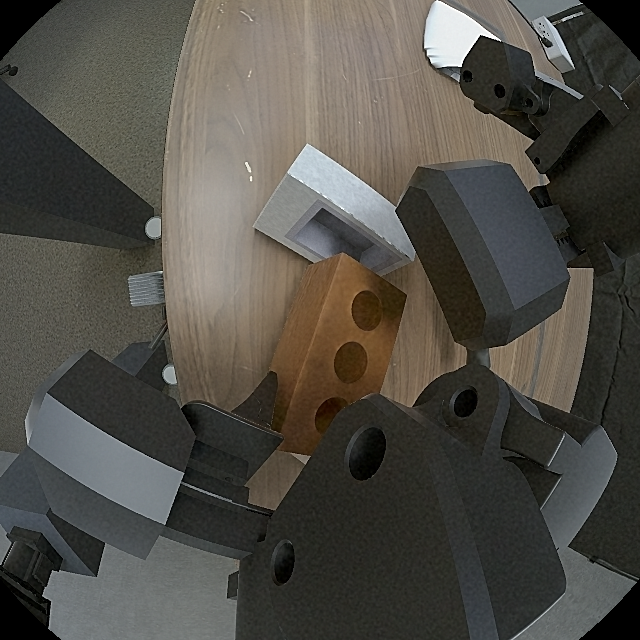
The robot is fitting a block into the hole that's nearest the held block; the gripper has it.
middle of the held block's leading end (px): (356, 279)
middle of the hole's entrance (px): (340, 246)
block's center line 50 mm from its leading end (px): (330, 361)
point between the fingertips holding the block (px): (310, 397)
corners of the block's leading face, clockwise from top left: (306, 265), (342, 251), (408, 294), (366, 299)
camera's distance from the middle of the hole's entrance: 17.8 cm
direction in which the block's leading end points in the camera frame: [0.32, -0.92, 0.21]
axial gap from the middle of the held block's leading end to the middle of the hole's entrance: 19.5 mm
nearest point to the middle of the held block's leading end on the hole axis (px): (331, 271)
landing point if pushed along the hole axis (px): (364, 253)
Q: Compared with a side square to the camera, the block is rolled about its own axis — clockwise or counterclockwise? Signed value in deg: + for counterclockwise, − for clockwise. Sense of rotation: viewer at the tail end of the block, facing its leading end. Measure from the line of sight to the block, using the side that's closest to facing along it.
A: -32.9
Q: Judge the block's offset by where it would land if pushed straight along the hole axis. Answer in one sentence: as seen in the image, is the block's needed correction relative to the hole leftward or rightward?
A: Its needed correction is leftward.
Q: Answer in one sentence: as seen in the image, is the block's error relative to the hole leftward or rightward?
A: Its error is rightward.
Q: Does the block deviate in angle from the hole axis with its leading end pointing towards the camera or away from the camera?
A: towards
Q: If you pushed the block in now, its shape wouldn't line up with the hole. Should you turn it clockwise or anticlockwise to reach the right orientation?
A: Turn it anticlockwise.
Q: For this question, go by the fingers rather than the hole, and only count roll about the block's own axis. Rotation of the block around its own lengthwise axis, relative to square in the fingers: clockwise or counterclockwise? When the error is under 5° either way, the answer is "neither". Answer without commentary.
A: clockwise
